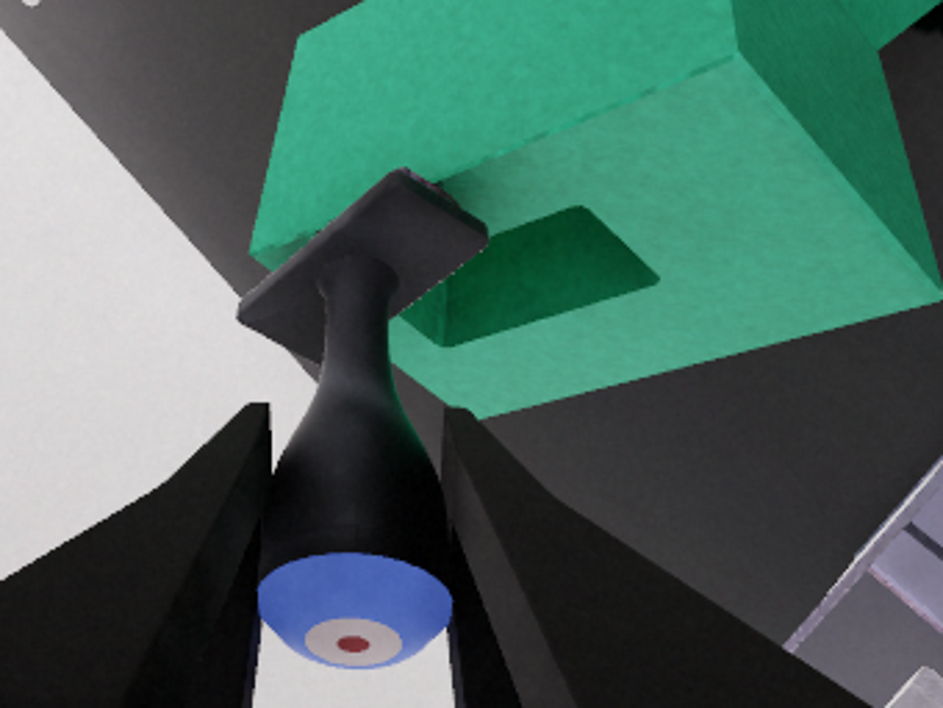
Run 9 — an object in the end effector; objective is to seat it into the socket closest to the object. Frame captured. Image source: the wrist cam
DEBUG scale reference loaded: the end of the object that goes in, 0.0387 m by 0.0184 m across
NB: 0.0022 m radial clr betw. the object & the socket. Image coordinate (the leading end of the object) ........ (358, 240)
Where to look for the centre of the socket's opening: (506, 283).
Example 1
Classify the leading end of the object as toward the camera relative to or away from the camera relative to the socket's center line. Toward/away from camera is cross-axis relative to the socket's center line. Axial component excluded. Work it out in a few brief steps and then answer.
Leading end at (358, 240), socket at (506, 283)
Gap along the axis ≈ 3.9 mm
Pushed straight in, it lands at (361, 220)
Its miss has a component of 46.0 px toward the camera
Scale that way ≈ 3.7 px/mm
Offset = 46.0 / 3.7 = 12.4 mm
Answer: Toward
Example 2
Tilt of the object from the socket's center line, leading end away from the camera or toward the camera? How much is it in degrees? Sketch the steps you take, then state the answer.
If it were straight, the object would be seen about 55° from end-on
It's seen about 47° from end-on
Its tail end leans 55 - 47 = 8° toward the camera, so its leading end points away from the camera
Answer: Away, 8°
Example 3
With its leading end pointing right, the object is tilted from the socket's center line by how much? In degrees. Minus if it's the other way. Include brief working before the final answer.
Leading end at (358, 240)
50 mm back along its center line: (354, 554)
If it were straight, that would be at (308, 575)
The difference has a component of 46.1 px right
At about 8.32 px/mm, that's 46.1 / 8.32 = 5.5 mm
Its tail end leans asin(5.5 / 50) = 6° that way, so its leading end points left
Answer: -6
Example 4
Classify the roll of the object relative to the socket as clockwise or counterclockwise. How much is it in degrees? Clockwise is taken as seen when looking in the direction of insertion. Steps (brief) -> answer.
Across its leading end, its midline runs from (326, 222) to (389, 258)
Matched to the socket, that would run from (332, 218) to (384, 262)
So it's rolled about 11° counterclockwise
Answer: Counterclockwise, 11°
